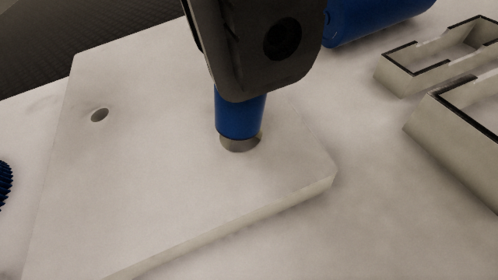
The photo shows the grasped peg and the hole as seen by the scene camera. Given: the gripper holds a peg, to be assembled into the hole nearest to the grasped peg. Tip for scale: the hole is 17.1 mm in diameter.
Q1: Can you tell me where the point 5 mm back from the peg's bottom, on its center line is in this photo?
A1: (238, 113)

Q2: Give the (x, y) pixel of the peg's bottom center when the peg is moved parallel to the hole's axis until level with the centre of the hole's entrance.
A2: (243, 142)

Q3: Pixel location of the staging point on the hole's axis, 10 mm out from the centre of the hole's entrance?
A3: (235, 117)

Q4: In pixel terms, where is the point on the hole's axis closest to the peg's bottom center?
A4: (234, 115)

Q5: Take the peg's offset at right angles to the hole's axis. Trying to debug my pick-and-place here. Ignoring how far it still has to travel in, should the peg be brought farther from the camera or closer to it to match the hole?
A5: Farther

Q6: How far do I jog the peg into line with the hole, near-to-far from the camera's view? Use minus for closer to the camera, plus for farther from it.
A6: +4.7 mm

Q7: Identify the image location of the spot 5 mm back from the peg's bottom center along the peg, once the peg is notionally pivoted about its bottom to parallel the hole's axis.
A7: (234, 115)

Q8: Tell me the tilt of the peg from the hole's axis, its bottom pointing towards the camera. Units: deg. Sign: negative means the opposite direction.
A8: 5

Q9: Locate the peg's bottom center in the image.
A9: (237, 124)

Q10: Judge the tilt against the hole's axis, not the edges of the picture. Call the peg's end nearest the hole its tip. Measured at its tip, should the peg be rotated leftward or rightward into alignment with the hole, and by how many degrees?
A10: Rightward, 17°

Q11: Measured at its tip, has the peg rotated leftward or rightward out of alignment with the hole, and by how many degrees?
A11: Leftward, 17°

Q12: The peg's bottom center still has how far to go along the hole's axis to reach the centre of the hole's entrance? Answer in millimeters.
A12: 11.1 mm

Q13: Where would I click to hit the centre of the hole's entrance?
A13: (240, 133)

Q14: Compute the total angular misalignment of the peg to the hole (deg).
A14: 17
